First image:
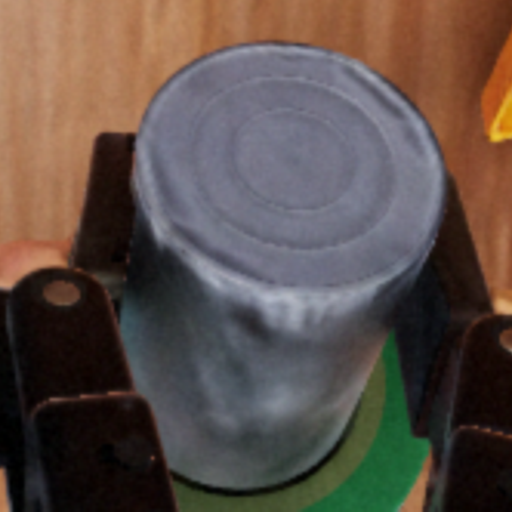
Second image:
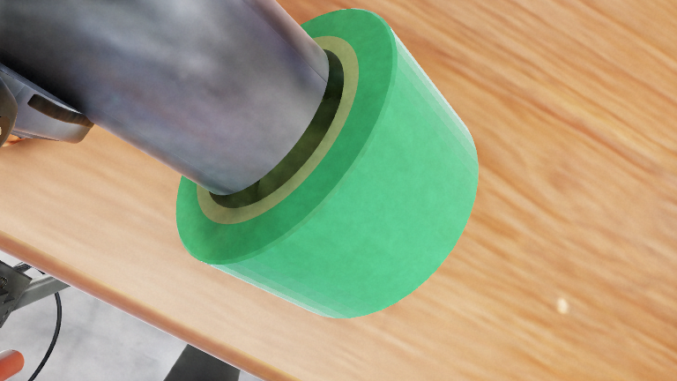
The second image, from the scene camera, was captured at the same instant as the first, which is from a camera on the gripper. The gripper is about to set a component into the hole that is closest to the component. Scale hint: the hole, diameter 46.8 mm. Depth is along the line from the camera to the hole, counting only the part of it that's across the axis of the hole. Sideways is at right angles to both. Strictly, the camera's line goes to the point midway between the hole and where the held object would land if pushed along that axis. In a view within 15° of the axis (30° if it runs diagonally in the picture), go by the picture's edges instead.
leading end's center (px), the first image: (233, 368)
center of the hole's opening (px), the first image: (233, 365)
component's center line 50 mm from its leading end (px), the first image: (280, 205)
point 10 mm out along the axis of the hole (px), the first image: (240, 339)
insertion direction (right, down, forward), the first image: [-0.13, 0.62, 0.77]
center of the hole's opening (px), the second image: (269, 124)
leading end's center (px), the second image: (260, 116)
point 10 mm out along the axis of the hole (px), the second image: (239, 100)
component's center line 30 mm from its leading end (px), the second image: (148, 27)
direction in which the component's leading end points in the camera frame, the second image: [0.63, 0.48, 0.61]
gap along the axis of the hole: 0.004 m
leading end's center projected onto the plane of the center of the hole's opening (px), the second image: (273, 126)
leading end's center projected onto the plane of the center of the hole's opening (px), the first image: (230, 379)
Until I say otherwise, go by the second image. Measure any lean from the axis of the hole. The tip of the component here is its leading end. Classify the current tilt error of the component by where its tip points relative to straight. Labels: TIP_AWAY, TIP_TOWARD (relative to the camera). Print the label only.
TIP_TOWARD
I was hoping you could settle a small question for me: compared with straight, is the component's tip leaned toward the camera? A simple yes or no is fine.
Yes
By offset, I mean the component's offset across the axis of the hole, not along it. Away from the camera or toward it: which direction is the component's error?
Toward the camera.
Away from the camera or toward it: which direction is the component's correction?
Away from the camera.
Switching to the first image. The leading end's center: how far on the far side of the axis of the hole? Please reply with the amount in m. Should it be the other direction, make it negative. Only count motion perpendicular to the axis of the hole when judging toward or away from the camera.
-0.003
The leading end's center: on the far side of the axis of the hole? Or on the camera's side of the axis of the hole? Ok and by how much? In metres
camera's side, 0.003 m
